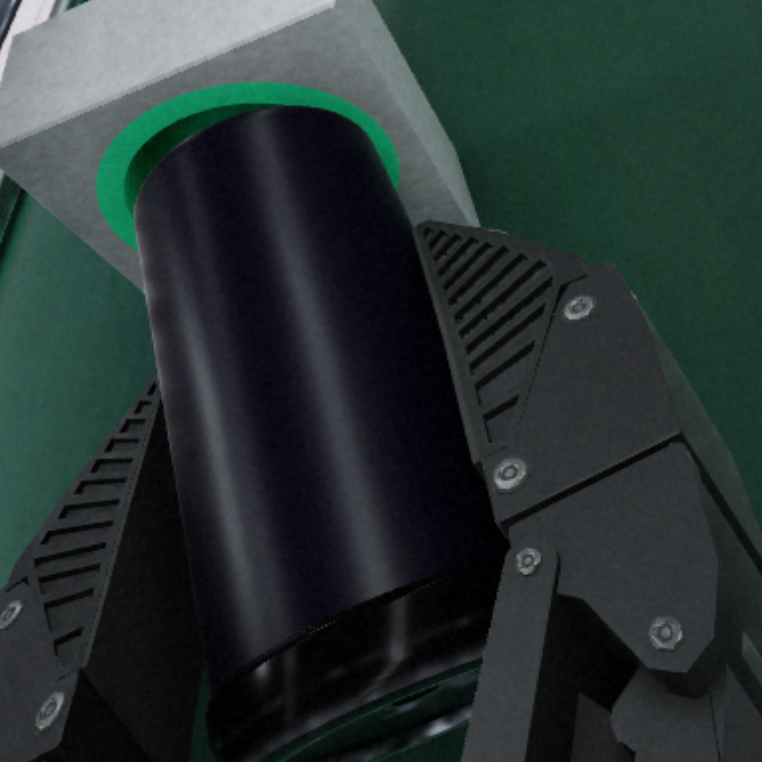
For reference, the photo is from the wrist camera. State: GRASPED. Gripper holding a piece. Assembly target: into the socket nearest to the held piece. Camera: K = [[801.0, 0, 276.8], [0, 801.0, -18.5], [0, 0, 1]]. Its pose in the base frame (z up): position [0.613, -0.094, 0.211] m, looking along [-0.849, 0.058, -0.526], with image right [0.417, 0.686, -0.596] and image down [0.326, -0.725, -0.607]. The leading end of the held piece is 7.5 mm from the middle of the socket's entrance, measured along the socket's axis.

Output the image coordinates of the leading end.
[258, 192]
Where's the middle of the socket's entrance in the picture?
[249, 190]
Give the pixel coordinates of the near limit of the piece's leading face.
[254, 108]
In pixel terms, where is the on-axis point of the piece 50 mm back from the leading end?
[322, 396]
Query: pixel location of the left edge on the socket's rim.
[124, 199]
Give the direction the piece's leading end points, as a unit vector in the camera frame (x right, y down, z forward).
[-0.27, -0.61, 0.75]
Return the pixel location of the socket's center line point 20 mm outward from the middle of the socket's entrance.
[253, 258]
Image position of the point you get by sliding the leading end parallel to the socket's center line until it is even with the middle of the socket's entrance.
[257, 168]
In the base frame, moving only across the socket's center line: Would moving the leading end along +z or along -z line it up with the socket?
-z
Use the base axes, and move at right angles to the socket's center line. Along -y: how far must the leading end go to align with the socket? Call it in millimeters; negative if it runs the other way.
6.0
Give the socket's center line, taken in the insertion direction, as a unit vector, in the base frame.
[-0.90, 0.44, 0.00]
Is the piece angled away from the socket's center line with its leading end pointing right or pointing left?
left
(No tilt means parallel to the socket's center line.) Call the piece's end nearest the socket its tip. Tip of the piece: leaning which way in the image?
Left
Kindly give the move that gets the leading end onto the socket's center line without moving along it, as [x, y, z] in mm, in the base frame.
[-2.9, -6.0, -5.6]
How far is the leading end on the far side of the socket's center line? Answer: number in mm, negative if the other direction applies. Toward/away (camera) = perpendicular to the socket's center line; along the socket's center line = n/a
-8.4
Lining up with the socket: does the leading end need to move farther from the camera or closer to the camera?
farther
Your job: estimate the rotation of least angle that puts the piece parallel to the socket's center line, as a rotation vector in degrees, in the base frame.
[-3, -7, -8]
